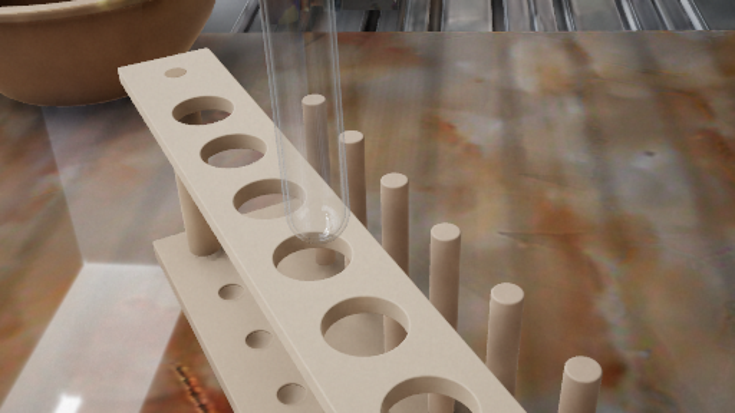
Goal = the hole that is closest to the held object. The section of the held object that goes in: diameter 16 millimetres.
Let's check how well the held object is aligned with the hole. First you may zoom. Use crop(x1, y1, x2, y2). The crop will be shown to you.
crop(130, 0, 480, 350)
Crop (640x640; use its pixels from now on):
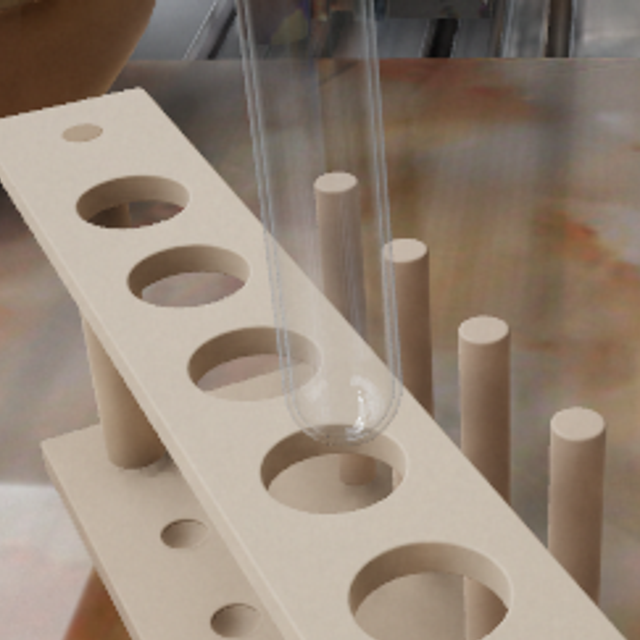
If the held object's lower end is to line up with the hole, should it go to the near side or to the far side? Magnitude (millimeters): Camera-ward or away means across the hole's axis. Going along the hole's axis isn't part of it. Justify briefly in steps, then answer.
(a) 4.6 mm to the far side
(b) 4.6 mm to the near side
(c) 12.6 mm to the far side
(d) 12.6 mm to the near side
Leading end at [347, 436], hole at [334, 466]
Gap along the axis ≈ 1.5 mm
Pushed straight in, it lands at [348, 444]
Its miss has a component of 20.4 px to the far side
Scale that way ≈ 4.45 px/mm
Offset = 20.4 / 4.45 = 4.6 mm
Answer: b
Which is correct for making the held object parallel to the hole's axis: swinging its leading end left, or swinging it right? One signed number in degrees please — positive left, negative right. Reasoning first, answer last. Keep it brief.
Leading end at [347, 436]
50 mm back along its center line: [313, 93]
If it were straight, that would be at [323, 101]
The difference has a component of 8.6 px left
At about 8.38 px/mm, that's 8.6 / 8.38 = 1.0 mm
Its tail end leans asin(1.0 / 50) = 1° that way, so its leading end points right
Answer: 1
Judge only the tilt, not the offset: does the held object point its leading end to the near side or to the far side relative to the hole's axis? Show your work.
Leading end at [347, 436]
50 mm back along its center line: [313, 93]
If it were straight, that would be at [323, 101]
The difference has a component of 9.5 px to the far side
At about 3.53 px/mm, that's 9.5 / 3.53 = 2.7 mm
Its tail end leans asin(2.7 / 50) = 3° that way, so its leading end points to the near side
Answer: near side
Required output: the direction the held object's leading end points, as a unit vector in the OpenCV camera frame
[0.05, 0.85, 0.53]
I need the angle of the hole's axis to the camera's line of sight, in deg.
52
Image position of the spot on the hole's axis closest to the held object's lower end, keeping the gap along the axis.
[333, 457]
